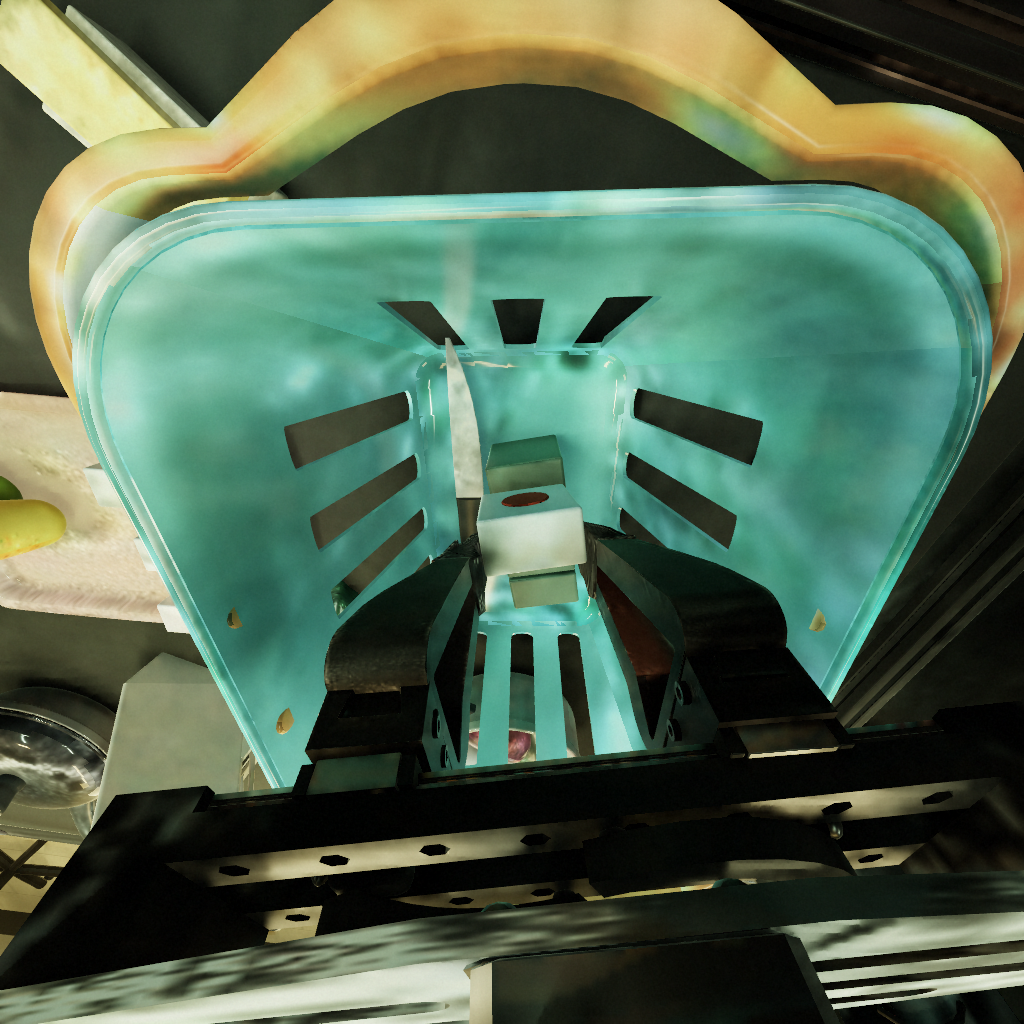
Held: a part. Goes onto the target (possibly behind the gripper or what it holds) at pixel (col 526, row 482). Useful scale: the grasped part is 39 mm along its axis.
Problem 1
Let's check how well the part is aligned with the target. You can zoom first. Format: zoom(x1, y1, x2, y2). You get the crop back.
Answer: zoom(400, 400, 610, 610)
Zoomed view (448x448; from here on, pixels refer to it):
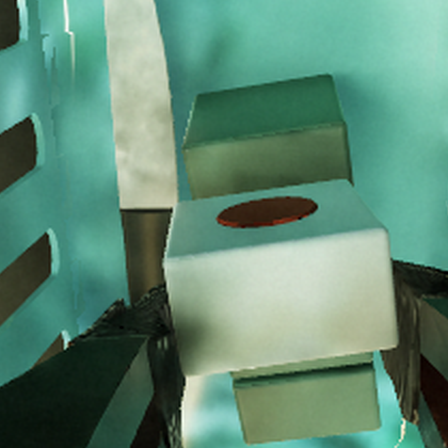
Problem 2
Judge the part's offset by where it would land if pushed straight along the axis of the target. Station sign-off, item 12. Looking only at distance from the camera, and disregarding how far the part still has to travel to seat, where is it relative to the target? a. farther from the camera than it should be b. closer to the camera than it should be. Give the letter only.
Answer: a
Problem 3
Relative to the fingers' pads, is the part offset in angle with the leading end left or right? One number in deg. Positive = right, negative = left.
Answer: -1
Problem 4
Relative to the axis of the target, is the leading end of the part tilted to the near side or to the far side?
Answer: far side
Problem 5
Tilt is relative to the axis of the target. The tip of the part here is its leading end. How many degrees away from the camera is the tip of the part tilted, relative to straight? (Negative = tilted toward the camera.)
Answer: 11°
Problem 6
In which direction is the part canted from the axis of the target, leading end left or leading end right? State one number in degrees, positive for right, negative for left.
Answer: -4
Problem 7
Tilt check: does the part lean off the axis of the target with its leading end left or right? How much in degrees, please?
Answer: 4° left
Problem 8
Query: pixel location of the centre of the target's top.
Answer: (269, 176)
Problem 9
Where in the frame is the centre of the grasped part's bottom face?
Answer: (266, 238)
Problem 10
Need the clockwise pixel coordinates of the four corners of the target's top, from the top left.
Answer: (179, 146), (346, 120), (357, 205), (197, 228)
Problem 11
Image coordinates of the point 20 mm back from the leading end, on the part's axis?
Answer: (274, 268)
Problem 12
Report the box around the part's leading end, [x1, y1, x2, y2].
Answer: [172, 176, 358, 297]
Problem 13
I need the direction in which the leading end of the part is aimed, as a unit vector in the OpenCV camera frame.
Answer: [-0.03, -0.27, 0.96]
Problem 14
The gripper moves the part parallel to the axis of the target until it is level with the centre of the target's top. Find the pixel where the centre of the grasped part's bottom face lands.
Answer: (266, 204)
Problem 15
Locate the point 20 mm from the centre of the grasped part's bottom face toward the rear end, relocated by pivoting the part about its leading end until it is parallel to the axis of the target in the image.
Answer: (267, 288)
